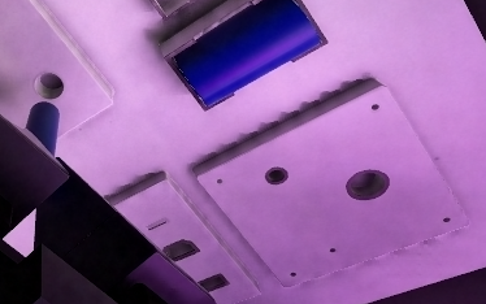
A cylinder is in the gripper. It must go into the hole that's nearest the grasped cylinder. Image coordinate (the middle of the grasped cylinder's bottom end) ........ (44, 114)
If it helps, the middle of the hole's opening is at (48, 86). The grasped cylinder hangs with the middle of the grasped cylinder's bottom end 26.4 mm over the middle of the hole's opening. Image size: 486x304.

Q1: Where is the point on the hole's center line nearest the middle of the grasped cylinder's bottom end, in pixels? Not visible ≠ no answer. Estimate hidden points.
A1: (41, 108)
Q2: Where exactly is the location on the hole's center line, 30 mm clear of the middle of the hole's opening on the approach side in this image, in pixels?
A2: (40, 112)
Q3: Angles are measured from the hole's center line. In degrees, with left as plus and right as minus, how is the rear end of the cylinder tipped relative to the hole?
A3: -3°
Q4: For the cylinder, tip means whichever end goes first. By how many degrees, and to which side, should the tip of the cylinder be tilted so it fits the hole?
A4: 3° to the right
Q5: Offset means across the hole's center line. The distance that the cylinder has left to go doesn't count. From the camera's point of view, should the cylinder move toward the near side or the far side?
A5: Toward the near side.
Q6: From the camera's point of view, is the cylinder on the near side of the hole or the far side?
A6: The far side.
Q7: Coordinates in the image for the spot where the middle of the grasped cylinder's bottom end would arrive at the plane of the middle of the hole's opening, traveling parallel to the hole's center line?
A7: (52, 91)
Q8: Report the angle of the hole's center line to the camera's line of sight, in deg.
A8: 27°
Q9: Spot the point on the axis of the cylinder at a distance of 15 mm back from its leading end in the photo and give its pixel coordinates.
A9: (41, 130)
